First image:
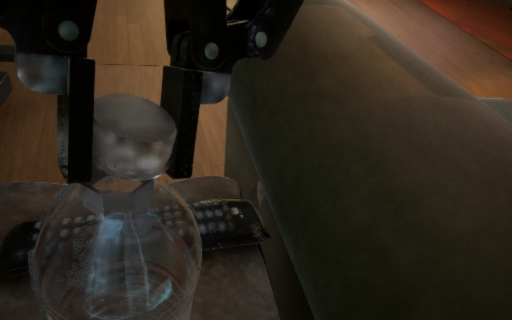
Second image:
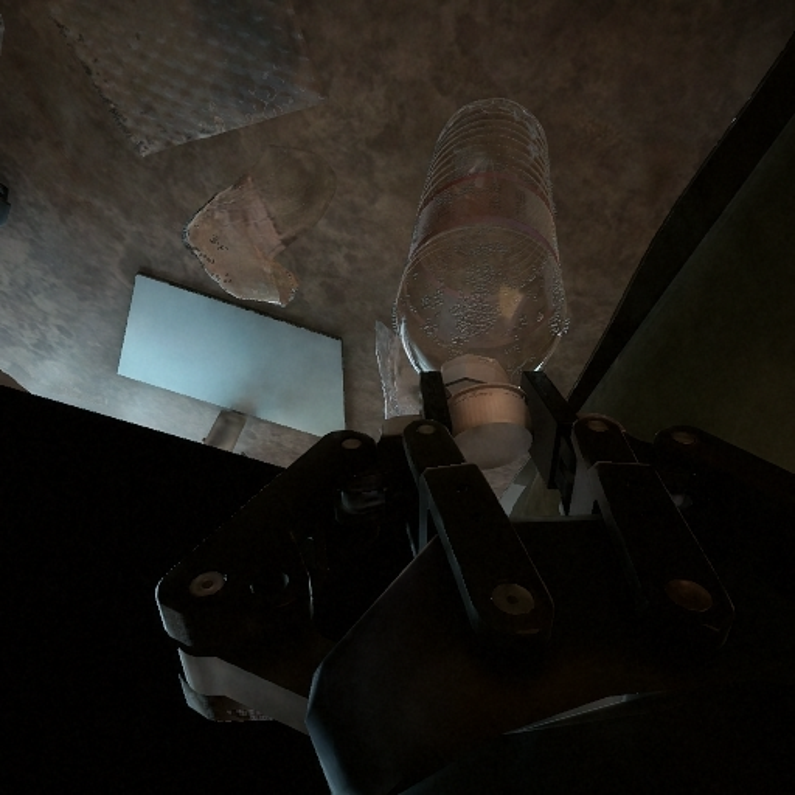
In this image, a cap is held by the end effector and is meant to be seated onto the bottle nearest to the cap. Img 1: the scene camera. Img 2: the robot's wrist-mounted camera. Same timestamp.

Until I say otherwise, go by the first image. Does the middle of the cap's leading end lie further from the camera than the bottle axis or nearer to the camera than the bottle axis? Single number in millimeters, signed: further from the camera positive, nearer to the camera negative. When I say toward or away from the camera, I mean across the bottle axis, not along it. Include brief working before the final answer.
The first image: leading end at (127, 150), bottle at (117, 171)
The second image: leading end at (482, 411), bottle at (469, 403)
Let g be the gap along the axis, d the offset away from the first image's camera, and s the offset to the right in the first image
s ≈ 3.6 mm
In the first image it looks 6.8 mm out along the axis: 0.75 g + 0.66 d - 0.01 s = 6.8
In the second image it looks 2.4 mm out along the axis: 0.75 g - 0.65 d + 0.14 s = 2.4
Solving: g = 5.8 mm, d = 3.8 mm
Answer: +3.8
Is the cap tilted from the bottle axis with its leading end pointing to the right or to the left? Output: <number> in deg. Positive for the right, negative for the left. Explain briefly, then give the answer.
Leading end at (127, 150)
10 mm back along its center line: (134, 127)
If it were straight, that would be at (126, 126)
The difference has a component of 8.1 px to the right
At about 3.21 px/mm, that's 8.1 / 3.21 = 2.5 mm
Its rear end leans asin(2.5 / 10) = 14° that way, so its leading end points to the left
Answer: -14
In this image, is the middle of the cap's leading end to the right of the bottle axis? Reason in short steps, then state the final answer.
Leading end at (127, 150), bottle at (117, 171)
Gap along the axis ≈ 5.8 mm
Pushed straight on, it lands at (128, 163)
Its miss has a component of 11.1 px to the right
Scale that way ≈ 3.06 px/mm
Offset = 11.1 / 3.06 = 3.6 mm
Answer: yes
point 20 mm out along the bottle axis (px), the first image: (114, 123)
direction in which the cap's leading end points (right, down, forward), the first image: [-0.40, 0.75, 0.53]
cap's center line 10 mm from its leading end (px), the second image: (488, 437)
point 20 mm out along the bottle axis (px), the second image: (464, 451)
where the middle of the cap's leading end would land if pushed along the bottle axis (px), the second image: (483, 398)
